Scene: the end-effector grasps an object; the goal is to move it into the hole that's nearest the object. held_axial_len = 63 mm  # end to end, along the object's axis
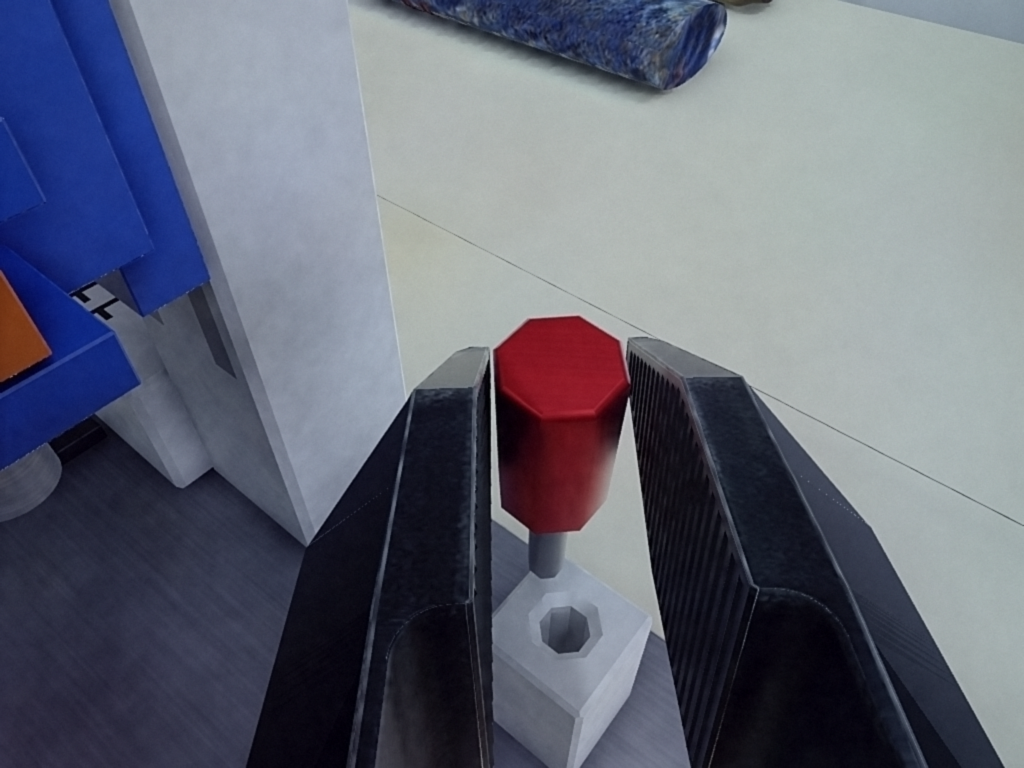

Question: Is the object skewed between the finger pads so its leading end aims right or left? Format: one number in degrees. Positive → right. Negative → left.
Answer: 0.0

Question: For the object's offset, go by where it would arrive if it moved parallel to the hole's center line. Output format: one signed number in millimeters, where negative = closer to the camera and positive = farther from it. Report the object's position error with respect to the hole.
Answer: 5.6

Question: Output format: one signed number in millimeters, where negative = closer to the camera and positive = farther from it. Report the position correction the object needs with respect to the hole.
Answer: -5.6
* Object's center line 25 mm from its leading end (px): (549,511)
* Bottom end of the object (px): (544,572)
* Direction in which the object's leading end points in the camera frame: [0.01, 0.58, 0.81]
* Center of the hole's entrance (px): (565,624)
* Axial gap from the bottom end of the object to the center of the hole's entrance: 7.8 mm

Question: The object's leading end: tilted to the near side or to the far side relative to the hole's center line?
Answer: Far side
